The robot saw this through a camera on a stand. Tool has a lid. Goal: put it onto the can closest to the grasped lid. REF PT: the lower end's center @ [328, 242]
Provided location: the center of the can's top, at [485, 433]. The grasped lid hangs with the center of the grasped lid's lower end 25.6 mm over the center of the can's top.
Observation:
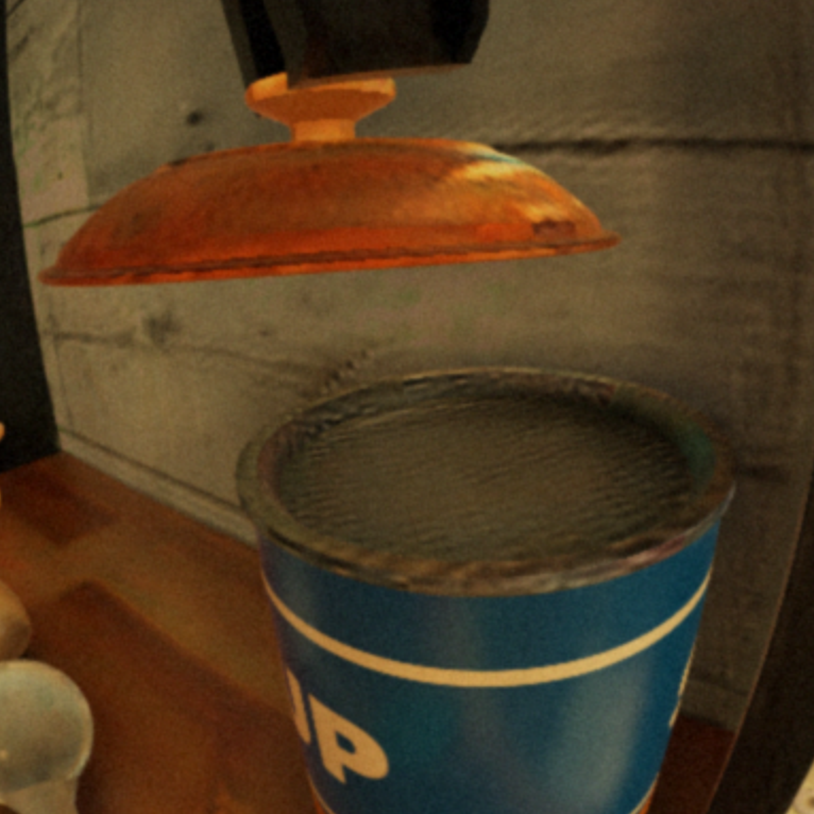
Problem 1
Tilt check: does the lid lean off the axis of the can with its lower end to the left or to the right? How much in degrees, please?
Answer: 1.5 deg left
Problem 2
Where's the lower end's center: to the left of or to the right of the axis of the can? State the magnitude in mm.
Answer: 20.3 mm left
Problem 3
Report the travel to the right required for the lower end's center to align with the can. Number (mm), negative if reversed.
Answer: 20.3
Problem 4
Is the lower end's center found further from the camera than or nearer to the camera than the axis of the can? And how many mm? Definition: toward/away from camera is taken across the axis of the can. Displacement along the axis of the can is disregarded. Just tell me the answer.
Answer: 15.8 mm further
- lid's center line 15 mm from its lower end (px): [322, 142]
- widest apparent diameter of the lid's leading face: 585 px
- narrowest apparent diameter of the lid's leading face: 46 px
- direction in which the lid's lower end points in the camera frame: [0.04, 0.95, 0.32]
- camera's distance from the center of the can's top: 8.7 cm
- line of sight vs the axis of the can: 68.1 deg
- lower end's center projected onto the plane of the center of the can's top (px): [343, 405]
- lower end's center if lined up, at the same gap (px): [478, 241]
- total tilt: 1.6 deg
